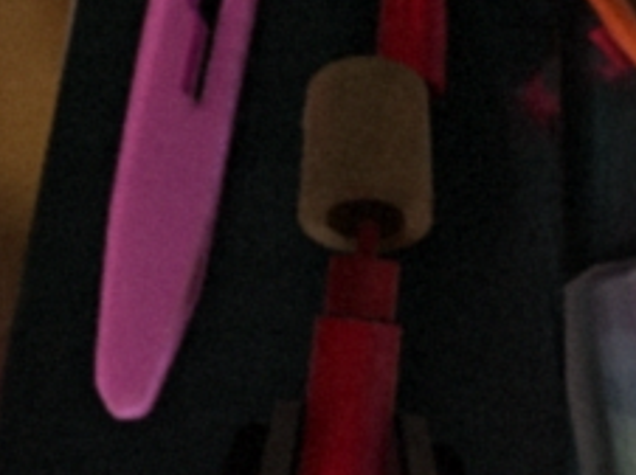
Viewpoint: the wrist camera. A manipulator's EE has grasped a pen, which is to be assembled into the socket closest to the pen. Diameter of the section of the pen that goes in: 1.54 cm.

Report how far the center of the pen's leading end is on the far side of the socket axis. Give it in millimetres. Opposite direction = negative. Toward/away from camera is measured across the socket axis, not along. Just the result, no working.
-1.7

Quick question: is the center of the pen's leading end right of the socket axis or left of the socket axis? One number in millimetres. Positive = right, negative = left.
+0.8

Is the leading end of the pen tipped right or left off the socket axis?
right

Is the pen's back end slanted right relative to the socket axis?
no

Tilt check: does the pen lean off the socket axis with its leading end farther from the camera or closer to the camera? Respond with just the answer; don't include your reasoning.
closer

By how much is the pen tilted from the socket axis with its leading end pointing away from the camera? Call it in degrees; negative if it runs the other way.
-25

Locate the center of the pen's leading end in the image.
x=368, y=220

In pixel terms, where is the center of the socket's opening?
x=365, y=220

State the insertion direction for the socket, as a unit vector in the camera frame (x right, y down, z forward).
[0.03, -0.80, 0.60]

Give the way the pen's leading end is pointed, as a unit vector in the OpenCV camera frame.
[0.11, -0.97, 0.21]

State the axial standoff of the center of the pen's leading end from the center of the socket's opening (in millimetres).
0.9

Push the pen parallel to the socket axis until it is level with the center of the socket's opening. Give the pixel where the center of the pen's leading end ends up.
x=368, y=216

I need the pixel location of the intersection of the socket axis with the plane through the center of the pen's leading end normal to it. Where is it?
x=365, y=223
